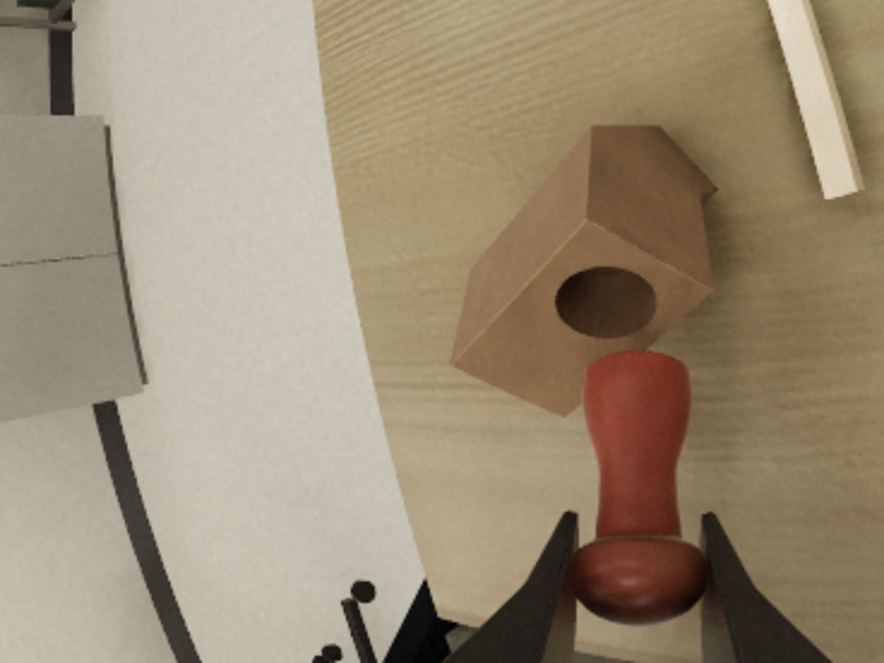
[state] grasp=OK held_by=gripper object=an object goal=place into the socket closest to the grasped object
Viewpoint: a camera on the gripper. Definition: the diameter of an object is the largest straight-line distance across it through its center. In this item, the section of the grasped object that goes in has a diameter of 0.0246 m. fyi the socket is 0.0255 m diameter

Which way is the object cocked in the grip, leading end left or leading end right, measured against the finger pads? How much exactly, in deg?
left, 1 deg

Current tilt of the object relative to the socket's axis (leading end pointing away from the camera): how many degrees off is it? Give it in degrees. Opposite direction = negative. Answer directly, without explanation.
-14

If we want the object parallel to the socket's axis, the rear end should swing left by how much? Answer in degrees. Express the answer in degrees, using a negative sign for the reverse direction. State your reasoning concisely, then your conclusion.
Leading end at (637, 373)
50 mm back along its center line: (638, 589)
If it were straight, that would be at (642, 572)
The difference has a component of 2.4 px left
At about 5.25 px/mm, that's 2.4 / 5.25 = 0.5 mm
Its rear end leans asin(0.5 / 50) = 1° that way, so its leading end points right
Answer: -1

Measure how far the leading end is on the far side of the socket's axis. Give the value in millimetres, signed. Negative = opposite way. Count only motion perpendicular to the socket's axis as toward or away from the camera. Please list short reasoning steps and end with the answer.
Leading end at (637, 373), socket at (606, 304)
Gap along the axis ≈ 22.2 mm
Pushed straight in, it lands at (635, 305)
Its miss has a component of 1.1 px away from the camera
Scale that way ≈ 2.82 px/mm
Offset = 1.1 / 2.82 = 0.4 mm
Answer: 0.4
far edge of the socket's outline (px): (607, 338)
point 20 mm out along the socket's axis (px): (605, 364)
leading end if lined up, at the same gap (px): (605, 372)
